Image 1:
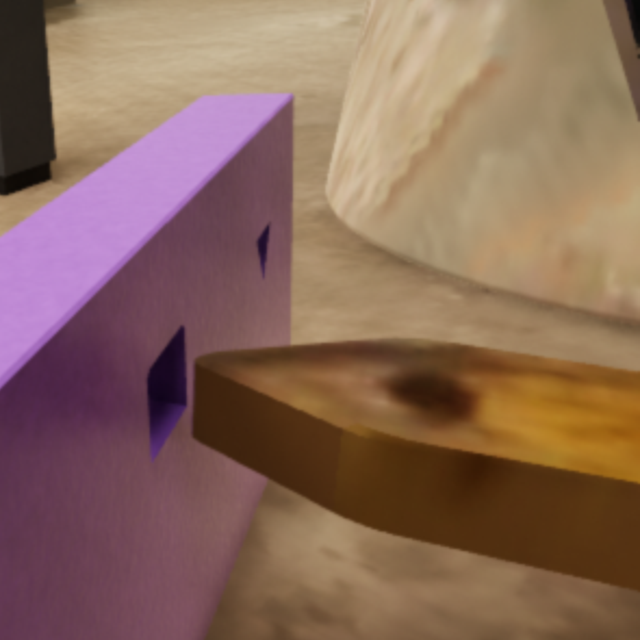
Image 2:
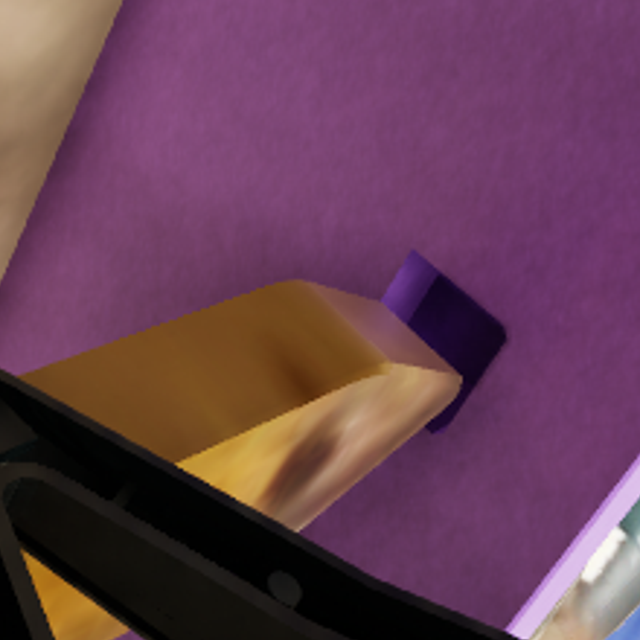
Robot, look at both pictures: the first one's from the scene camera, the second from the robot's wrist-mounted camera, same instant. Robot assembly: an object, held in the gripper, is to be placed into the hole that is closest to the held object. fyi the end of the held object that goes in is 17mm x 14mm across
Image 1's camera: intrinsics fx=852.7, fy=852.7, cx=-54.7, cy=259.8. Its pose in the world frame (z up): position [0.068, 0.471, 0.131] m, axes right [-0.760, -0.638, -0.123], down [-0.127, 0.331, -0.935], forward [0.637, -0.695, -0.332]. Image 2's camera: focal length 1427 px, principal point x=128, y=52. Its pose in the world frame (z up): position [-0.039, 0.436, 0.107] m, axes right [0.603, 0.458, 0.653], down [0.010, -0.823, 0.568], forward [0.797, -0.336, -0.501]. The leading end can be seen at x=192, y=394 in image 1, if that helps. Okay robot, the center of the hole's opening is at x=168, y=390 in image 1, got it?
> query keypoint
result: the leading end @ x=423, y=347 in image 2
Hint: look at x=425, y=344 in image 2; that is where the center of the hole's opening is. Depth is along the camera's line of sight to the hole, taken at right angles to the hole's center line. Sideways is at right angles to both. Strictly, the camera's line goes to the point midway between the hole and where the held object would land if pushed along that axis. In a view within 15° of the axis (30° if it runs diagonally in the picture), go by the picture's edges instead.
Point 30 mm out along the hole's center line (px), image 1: x=383, y=424
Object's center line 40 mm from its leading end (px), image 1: x=506, y=450
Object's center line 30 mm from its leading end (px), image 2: x=256, y=424
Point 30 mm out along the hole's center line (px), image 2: x=283, y=418
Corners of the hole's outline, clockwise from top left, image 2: x=412, y=247, x=511, y=332, x=439, y=440, x=347, y=355
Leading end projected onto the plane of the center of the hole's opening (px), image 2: x=442, y=338
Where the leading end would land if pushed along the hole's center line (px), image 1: x=163, y=390
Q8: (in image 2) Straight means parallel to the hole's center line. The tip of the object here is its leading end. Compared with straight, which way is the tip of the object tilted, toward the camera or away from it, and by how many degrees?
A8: Toward the camera, 5°
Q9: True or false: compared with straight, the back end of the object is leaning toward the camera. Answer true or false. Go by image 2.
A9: false
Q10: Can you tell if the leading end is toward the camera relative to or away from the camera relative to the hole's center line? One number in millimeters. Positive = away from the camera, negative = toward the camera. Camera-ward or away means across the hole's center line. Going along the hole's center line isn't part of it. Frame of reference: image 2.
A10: -2.6
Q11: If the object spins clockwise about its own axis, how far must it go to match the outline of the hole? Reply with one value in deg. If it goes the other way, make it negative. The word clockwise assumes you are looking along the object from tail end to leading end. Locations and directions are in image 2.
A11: 1
